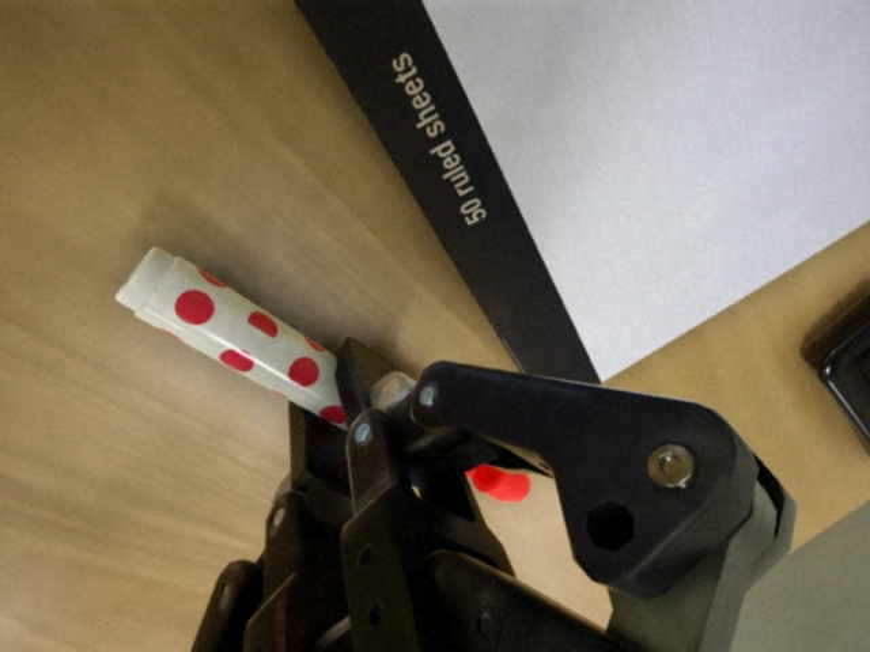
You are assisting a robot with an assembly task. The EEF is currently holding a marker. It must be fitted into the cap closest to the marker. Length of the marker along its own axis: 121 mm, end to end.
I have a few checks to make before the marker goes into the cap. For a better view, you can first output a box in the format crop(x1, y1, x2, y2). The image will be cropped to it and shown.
crop(390, 390, 530, 530)
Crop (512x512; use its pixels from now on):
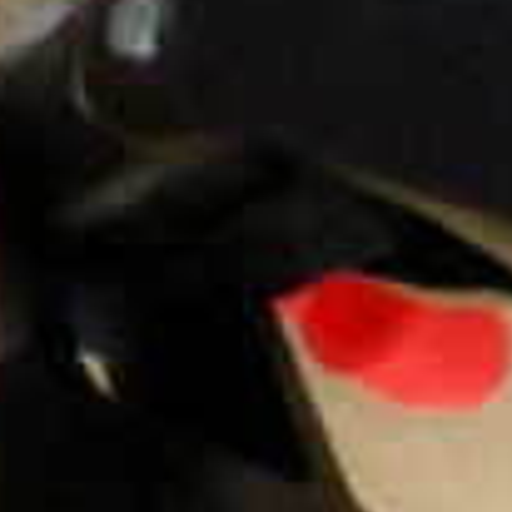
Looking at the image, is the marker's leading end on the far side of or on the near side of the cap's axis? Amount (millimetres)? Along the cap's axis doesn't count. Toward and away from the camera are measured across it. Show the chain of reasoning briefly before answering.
Leading end at [289, 295], cap at [360, 290]
Gap along the axis ≈ 11.9 mm
Pushed straight in, it lands at [364, 339]
Its miss has a component of 26.4 px to the near side
Scale that way ≈ 7.15 px/mm
Offset = 26.4 / 7.15 = 3.7 mm
Final answer: 3.7 mm to the near side
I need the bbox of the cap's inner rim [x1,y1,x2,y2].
[311, 229, 412, 353]
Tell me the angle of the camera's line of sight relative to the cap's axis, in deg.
45
